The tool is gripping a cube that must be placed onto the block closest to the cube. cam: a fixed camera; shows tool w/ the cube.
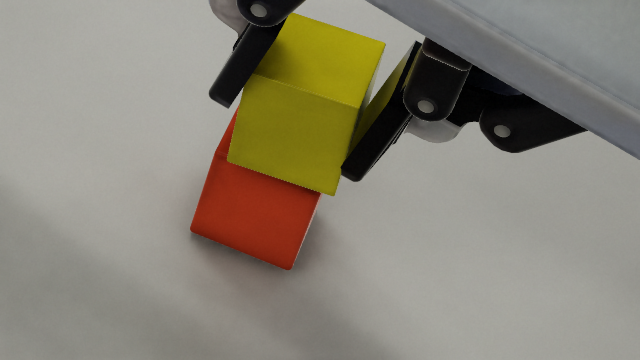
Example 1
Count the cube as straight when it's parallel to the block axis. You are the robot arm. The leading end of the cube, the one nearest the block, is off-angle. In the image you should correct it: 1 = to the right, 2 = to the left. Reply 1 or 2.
2

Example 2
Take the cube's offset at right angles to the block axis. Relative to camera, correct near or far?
Far

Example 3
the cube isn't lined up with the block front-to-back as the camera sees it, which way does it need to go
back, away from the camera

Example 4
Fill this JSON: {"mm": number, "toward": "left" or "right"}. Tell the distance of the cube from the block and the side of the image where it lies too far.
{"mm": 4, "toward": "right"}

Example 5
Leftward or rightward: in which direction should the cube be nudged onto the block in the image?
Leftward

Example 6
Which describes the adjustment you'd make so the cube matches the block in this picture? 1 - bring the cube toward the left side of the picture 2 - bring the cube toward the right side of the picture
1
